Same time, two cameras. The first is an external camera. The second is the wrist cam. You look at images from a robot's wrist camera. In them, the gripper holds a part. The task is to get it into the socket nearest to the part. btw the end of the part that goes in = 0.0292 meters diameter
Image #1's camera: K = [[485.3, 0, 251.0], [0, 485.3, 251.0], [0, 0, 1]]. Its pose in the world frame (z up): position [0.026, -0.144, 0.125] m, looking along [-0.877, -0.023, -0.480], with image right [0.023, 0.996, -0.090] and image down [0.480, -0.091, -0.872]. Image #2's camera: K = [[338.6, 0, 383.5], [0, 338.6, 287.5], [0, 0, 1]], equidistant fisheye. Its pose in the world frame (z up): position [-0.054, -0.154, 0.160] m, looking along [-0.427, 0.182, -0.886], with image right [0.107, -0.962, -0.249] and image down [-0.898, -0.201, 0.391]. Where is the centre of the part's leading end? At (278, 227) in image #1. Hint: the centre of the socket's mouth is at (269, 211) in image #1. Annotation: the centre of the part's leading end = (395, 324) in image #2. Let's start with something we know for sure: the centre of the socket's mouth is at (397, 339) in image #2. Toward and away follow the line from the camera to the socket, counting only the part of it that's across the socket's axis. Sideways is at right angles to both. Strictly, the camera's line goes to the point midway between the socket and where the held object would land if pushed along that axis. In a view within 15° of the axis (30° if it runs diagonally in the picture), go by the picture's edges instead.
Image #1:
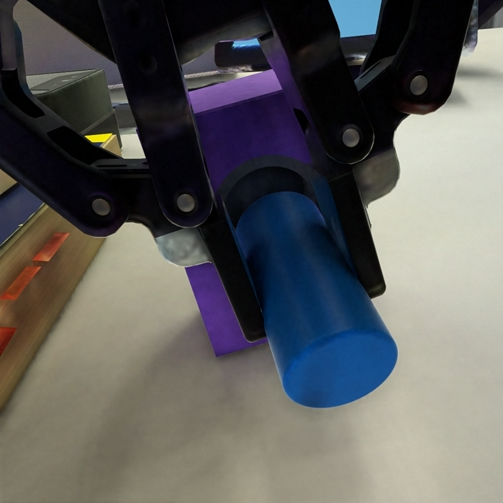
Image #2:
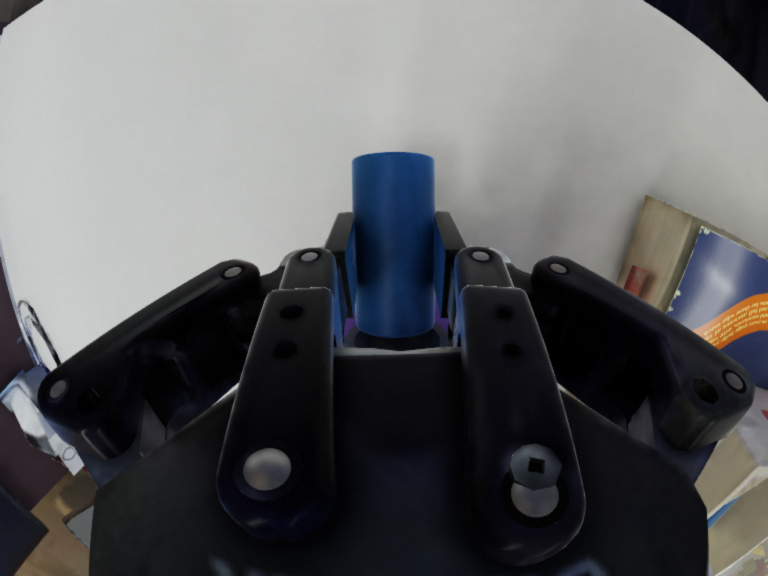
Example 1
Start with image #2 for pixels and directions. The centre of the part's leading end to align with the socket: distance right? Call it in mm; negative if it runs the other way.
0.6

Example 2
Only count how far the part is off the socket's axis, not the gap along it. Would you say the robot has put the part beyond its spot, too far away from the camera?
Yes

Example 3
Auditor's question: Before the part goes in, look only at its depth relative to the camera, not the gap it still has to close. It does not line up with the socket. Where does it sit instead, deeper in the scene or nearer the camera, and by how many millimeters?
Deeper in the scene, 4.8 mm

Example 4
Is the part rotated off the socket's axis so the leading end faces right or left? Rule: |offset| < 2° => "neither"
neither

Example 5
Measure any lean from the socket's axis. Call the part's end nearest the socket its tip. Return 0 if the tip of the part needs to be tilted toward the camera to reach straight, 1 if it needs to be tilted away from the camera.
1

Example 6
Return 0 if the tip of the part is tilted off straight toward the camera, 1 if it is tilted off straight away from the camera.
0
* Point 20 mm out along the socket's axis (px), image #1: (283, 238)
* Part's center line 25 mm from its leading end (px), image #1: (299, 276)
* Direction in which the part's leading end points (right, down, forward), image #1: [-0.21, -0.61, 0.76]
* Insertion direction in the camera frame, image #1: [-0.16, -0.46, 0.87]
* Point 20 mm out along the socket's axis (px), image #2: (396, 289)
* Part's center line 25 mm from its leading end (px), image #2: (394, 257)
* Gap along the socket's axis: 3.6 mm
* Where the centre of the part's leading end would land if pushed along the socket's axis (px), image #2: (395, 333)
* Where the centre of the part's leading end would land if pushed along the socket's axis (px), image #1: (275, 223)
